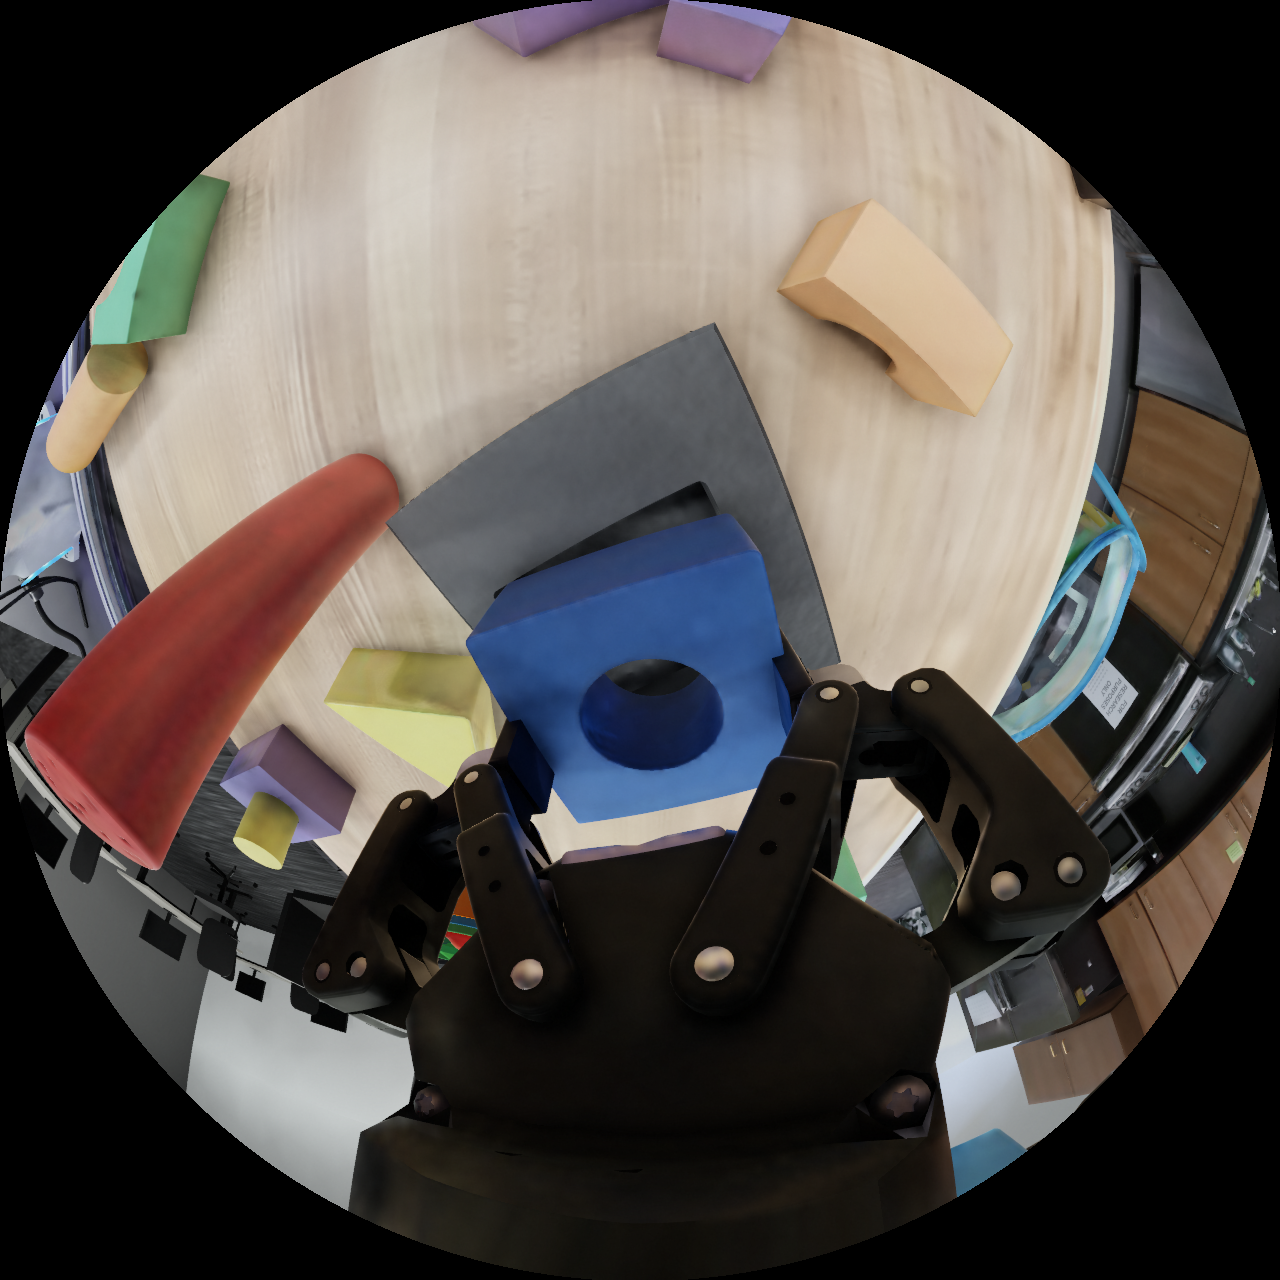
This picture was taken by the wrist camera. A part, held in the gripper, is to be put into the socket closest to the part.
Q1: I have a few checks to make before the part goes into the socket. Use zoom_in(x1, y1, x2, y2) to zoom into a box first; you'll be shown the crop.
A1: zoom_in(400, 300, 930, 830)
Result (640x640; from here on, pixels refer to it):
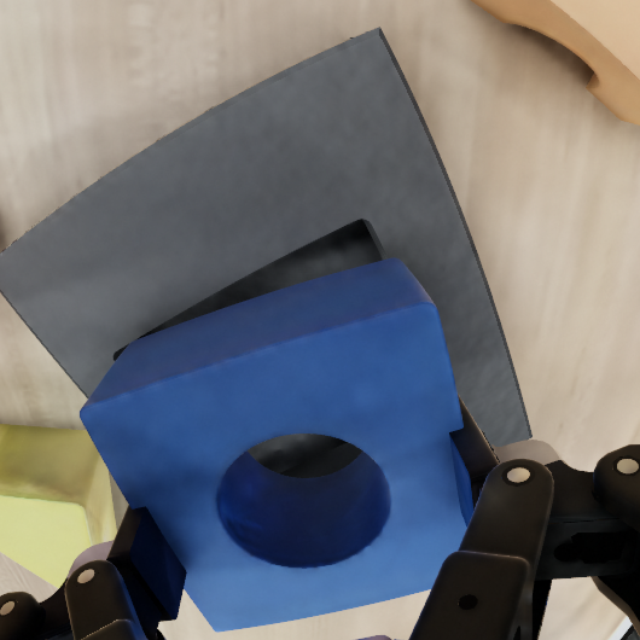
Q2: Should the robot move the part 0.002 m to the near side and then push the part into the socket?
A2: Not yet. Tilt the part's tail end 5 degrees right and 7 degrees to the far side, pivoting on its leading end. Twist it 9 degrees counterclockwise, as seen from its tail end. Then make that move, and slide it straight in.
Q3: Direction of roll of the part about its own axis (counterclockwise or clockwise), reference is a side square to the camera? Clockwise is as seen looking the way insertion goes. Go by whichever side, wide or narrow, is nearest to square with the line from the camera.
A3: Counterclockwise
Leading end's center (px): x=303, y=421
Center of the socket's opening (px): x=299, y=395
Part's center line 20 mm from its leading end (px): x=303, y=462
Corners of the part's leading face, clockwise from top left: x=124, y=342, x=402, y=251, x=456, y=488, x=229, y=545
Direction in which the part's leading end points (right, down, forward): [0.02, -0.49, 0.87]
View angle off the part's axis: 30 degrees
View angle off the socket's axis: 34 degrees
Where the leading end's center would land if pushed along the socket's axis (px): x=299, y=401
